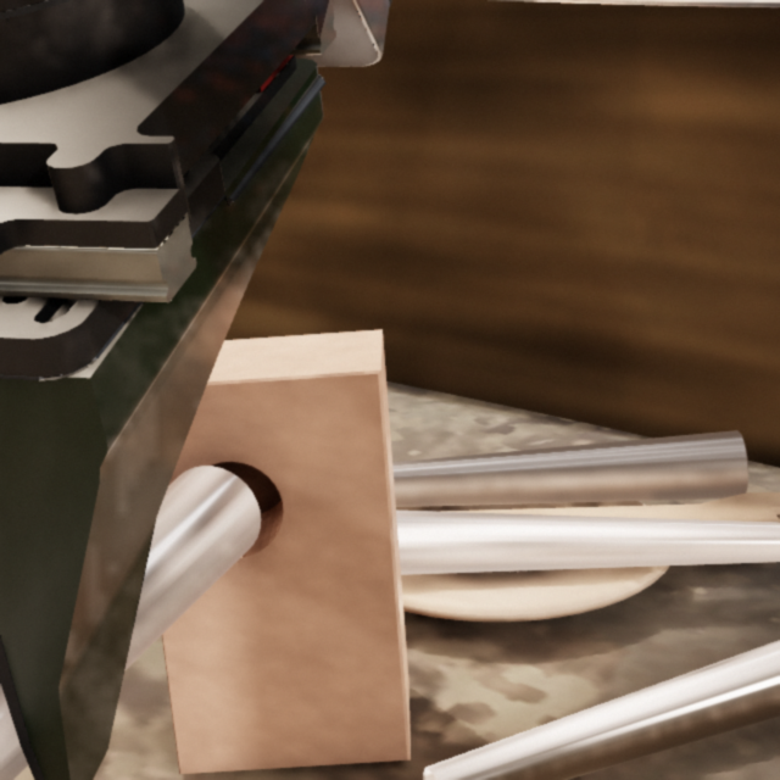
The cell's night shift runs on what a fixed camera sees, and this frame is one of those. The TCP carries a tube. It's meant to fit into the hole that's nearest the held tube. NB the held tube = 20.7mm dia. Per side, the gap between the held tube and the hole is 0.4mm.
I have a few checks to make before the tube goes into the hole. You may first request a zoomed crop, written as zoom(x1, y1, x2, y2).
zoom(120, 370, 380, 630)
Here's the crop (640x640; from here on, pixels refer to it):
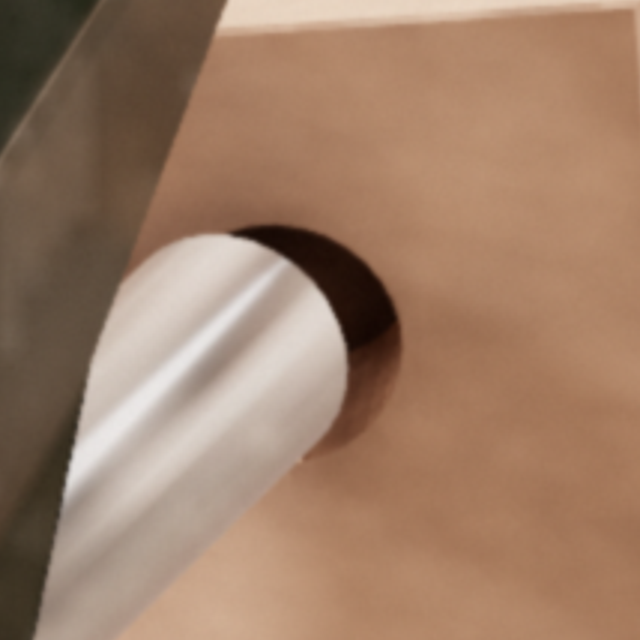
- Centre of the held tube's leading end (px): (232, 350)
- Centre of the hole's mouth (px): (276, 345)
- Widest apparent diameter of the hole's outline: 253 px
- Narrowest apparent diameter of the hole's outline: 235 px
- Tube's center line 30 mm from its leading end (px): (77, 502)
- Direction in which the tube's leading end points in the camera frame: [0.27, -0.30, 0.92]
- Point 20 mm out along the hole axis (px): (247, 436)
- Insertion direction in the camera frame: [0.00, -0.27, 0.96]
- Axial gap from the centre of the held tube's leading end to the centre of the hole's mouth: 5.2 mm
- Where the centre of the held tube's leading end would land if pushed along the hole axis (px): (240, 328)
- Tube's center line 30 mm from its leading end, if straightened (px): (181, 495)
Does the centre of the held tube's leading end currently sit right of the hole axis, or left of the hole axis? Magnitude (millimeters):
Left, 3.3 mm
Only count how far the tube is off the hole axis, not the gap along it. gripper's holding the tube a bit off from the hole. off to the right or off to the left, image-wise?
to the left
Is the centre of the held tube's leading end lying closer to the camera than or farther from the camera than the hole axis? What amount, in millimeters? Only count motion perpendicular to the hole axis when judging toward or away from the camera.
Closer, 0.5 mm
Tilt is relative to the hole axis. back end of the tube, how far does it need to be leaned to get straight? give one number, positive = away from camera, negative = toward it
-7°
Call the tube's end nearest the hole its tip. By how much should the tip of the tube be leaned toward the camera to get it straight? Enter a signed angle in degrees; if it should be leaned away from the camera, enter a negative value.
-7°
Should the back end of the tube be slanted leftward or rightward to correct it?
It should be slanted rightward.
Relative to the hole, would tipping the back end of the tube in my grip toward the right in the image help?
Yes
